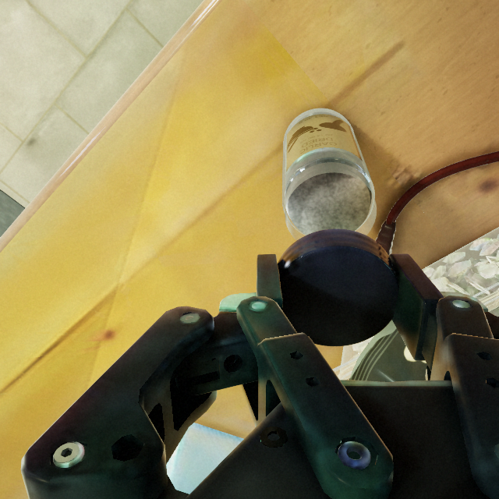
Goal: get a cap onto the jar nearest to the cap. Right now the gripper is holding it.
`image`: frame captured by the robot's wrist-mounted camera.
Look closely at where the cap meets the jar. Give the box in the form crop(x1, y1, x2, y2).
crop(170, 100, 400, 330)
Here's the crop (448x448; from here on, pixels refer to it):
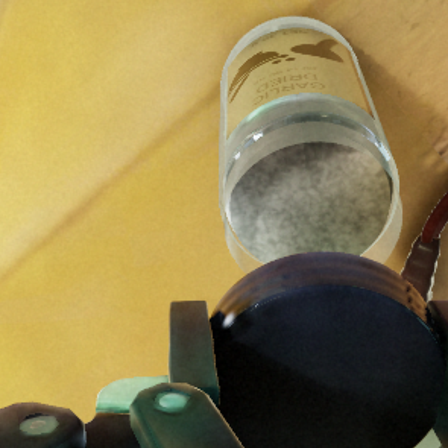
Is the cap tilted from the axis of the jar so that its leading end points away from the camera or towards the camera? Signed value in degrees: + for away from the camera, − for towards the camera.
2
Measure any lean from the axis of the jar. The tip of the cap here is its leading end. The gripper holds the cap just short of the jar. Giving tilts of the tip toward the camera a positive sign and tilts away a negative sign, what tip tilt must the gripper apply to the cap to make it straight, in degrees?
+2°
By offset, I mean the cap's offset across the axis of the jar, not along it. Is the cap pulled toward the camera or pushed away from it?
pushed
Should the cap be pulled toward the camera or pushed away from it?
pulled
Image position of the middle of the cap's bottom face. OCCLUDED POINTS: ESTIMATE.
[317, 350]
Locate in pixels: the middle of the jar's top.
[309, 206]
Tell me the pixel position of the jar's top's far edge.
[319, 272]
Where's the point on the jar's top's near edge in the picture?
[298, 132]
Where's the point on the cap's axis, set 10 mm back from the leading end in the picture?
[321, 381]
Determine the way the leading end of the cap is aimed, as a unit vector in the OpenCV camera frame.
[0.08, -0.52, 0.85]
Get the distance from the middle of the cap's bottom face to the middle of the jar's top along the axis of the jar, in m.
0.043 m
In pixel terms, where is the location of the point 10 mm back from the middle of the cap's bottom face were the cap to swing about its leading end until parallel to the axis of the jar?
[322, 383]
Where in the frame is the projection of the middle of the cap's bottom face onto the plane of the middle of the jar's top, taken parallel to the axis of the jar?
[302, 240]
